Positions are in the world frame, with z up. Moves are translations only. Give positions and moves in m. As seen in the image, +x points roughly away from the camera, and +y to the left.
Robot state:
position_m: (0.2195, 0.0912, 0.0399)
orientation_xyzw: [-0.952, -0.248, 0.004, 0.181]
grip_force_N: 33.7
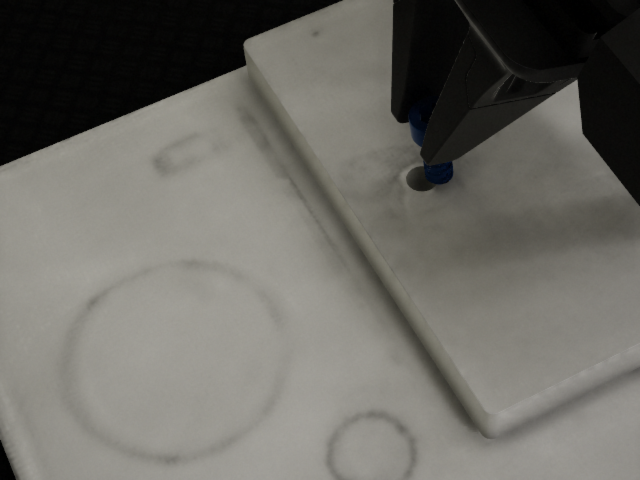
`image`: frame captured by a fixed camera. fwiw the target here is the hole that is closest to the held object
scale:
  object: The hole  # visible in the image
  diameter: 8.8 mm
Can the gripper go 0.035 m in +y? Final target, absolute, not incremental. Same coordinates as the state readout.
(0.2195, 0.1262, 0.0399)
